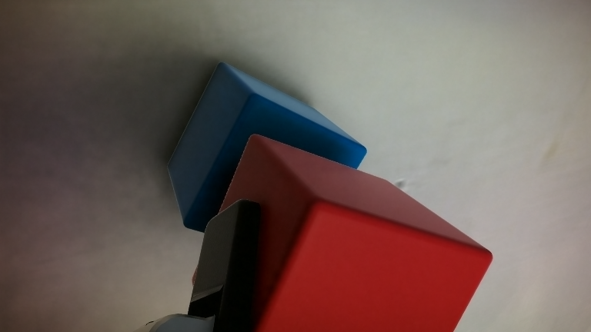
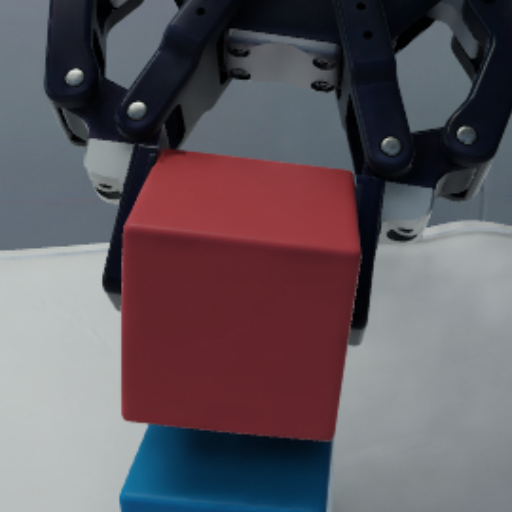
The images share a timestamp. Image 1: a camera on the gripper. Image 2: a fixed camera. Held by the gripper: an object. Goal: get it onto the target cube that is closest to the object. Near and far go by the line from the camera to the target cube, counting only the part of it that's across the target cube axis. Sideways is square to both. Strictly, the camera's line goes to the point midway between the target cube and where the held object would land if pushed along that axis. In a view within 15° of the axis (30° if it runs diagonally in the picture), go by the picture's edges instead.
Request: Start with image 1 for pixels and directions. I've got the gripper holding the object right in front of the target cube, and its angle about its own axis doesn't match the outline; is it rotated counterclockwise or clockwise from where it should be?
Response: It's rotated 5.0° counterclockwise from where it should be.
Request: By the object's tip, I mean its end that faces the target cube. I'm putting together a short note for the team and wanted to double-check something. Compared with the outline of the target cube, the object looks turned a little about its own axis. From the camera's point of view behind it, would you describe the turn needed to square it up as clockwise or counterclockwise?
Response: Clockwise
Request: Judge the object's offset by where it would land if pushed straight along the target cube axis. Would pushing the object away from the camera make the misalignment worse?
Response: Yes
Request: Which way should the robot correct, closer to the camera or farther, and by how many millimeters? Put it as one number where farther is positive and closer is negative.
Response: -3.3 mm
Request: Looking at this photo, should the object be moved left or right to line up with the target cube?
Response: It should be moved right.
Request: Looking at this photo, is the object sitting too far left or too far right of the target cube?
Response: It's sitting too far left.
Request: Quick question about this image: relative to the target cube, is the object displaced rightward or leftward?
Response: It's displaced leftward.
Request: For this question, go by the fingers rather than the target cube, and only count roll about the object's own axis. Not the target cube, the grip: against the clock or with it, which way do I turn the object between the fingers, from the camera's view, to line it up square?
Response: with
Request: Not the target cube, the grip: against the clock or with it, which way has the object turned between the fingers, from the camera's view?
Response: against
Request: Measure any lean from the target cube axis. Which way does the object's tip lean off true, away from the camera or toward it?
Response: Away
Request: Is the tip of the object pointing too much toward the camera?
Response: No
